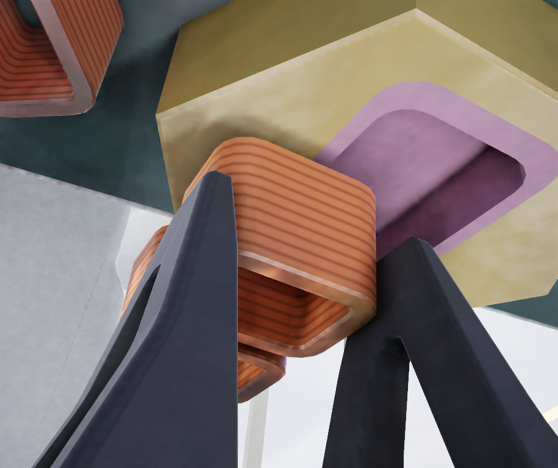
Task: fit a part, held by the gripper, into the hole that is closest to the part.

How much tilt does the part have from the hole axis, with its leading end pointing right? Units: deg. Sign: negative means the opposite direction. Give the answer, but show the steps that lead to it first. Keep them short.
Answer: Leading end at (242, 237)
10 mm back along its center line: (236, 281)
If it were straight, that would be at (235, 281)
The difference has a component of 0.6 px right
At about 5.45 px/mm, that's 0.6 / 5.45 = 0.1 mm
Its tail end leans asin(0.1 / 10) = 1° that way, so its leading end points left
So: -1
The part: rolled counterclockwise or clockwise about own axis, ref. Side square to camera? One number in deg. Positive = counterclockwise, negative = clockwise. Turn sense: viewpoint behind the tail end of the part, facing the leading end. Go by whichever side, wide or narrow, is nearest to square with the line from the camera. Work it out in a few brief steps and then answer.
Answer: Across its leading end, its midline runs from (170, 209) to (309, 263)
Square to the camera, that would run from (164, 227) to (319, 248)
So it's rolled about 22° clockwise
So: -22
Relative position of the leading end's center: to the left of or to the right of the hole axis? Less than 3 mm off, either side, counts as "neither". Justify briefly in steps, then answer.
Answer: Leading end at (242, 237), hole at (374, 217)
Gap along the axis ≈ 7.7 mm
Pushed straight in, it lands at (247, 206)
Its miss has a component of 127.5 px left
Scale that way ≈ 5.1 px/mm
Offset = 127.5 / 5.1 = 25.0 mm
So: Left
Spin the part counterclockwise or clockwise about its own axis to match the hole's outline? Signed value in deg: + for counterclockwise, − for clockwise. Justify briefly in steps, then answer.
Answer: Across its leading end, its midline runs from (170, 209) to (309, 263)
Matched to the hole, that would run from (170, 209) to (308, 264)
So it's rolled about 1° counterclockwise
So: -1
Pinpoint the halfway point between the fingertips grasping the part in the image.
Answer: (302, 226)
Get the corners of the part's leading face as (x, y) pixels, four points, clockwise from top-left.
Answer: (232, 122), (391, 193), (248, 315), (124, 272)
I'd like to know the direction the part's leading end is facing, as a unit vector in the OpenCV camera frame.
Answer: [0.11, -0.80, 0.59]
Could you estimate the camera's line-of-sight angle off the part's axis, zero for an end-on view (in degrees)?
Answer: 54
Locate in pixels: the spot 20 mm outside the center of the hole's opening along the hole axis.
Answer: (373, 305)
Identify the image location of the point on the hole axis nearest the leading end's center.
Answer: (373, 249)
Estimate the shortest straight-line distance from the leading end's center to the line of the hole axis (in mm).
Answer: 25.0
